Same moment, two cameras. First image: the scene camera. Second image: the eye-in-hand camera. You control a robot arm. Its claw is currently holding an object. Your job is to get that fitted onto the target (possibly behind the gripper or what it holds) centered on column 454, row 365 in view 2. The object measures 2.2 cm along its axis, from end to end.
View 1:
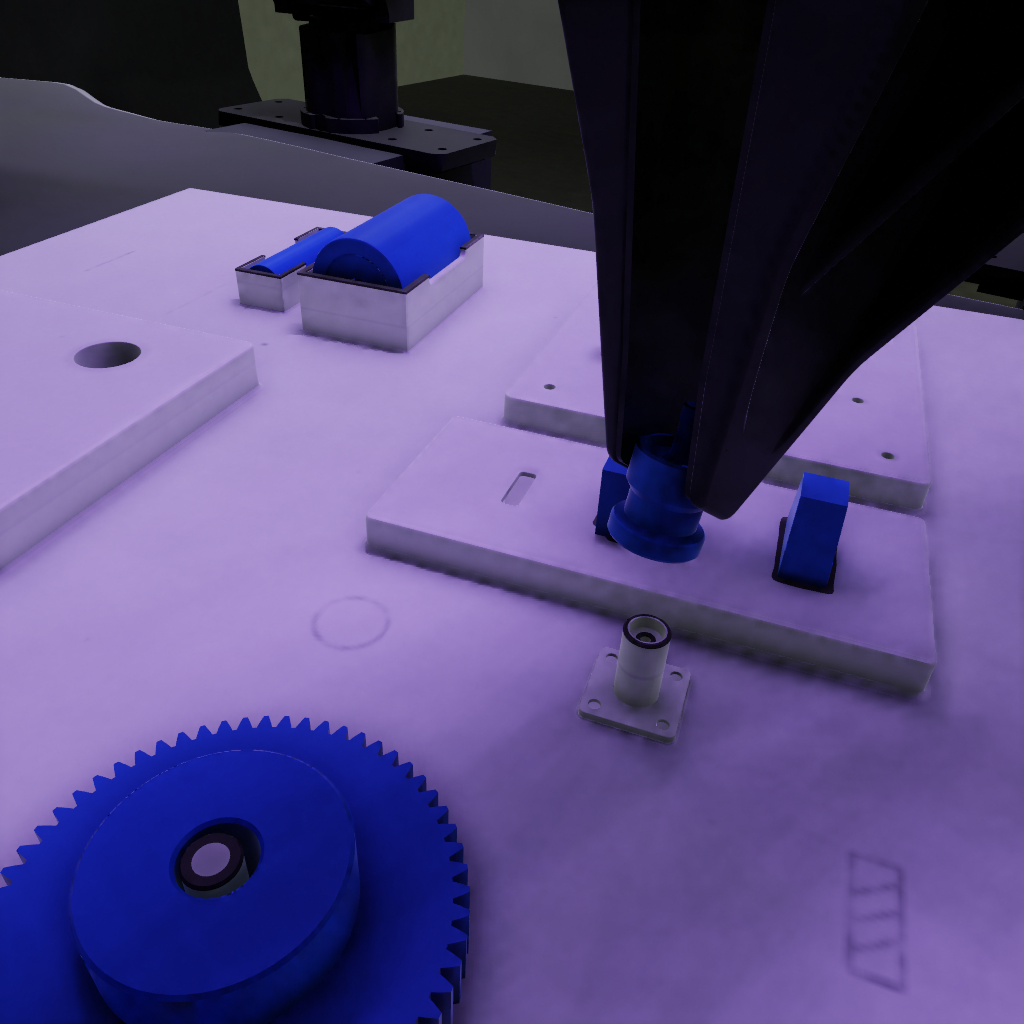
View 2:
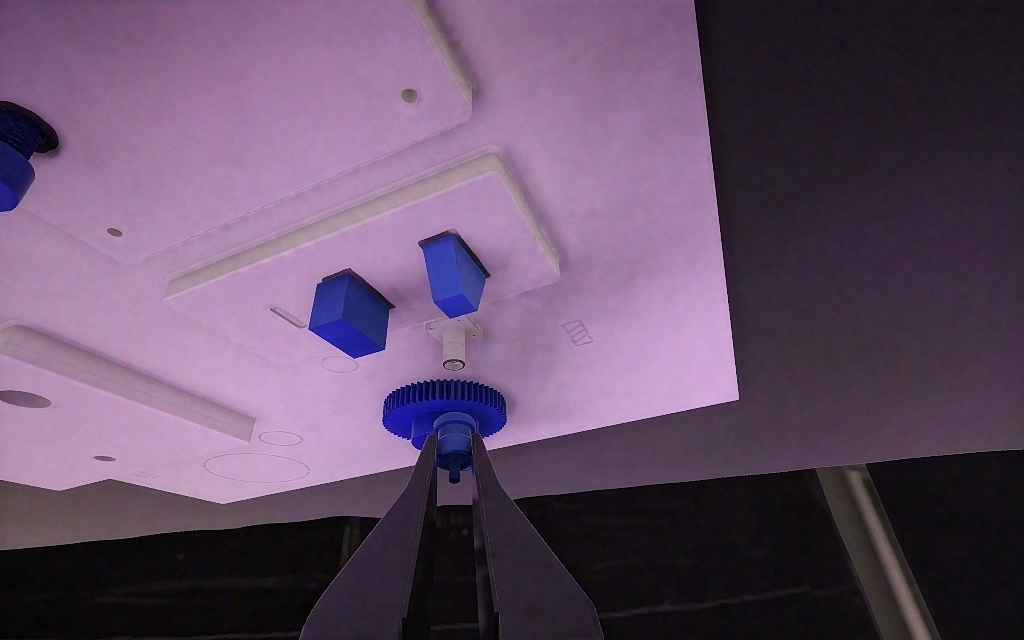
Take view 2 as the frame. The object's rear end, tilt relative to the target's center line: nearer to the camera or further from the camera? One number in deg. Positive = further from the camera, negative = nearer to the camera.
-12.9
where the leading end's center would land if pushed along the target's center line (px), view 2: (454, 370)
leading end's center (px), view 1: (652, 539)
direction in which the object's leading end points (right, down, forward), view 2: [-0.08, -0.70, 0.71]
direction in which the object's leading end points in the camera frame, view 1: [-0.21, 0.87, 0.44]
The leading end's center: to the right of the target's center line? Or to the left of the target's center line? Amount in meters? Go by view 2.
0.0003 m right
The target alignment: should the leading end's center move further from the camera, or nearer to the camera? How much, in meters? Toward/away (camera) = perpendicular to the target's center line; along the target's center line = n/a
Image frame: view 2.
0.0036 m nearer
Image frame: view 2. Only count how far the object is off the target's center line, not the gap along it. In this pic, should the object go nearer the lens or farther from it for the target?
Nearer
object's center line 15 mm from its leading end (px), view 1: (681, 451)
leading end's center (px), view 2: (454, 423)
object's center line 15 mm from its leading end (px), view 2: (454, 461)
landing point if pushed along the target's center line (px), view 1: (635, 639)
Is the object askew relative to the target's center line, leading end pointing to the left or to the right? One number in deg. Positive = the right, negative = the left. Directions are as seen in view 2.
0.0
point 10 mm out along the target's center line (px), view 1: (656, 585)
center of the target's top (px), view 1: (647, 629)
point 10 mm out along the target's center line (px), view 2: (454, 390)
